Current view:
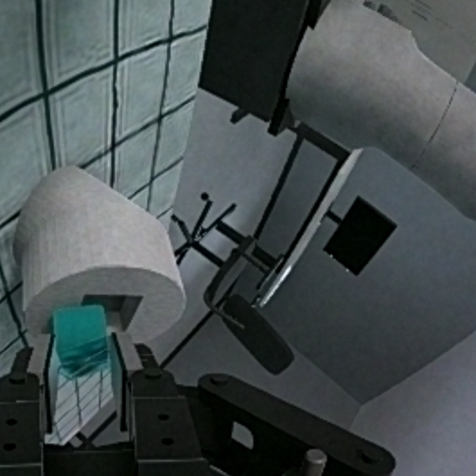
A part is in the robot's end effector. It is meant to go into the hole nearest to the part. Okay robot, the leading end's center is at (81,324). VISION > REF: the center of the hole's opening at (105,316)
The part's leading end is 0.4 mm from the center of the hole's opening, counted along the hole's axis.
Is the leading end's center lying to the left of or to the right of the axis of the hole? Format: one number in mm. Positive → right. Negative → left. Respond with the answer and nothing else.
-10

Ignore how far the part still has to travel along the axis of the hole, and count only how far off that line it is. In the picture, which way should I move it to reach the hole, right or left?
right

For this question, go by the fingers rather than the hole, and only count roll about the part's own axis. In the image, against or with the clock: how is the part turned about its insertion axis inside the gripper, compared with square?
against the clock

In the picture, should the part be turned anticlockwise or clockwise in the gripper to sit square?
clockwise

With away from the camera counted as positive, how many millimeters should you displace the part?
-3 mm

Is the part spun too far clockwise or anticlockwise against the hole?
anticlockwise

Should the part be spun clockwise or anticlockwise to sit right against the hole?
clockwise

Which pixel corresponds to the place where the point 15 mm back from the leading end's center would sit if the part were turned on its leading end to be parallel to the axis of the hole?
(85,356)

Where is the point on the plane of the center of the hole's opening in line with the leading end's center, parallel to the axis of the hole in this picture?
(81,323)
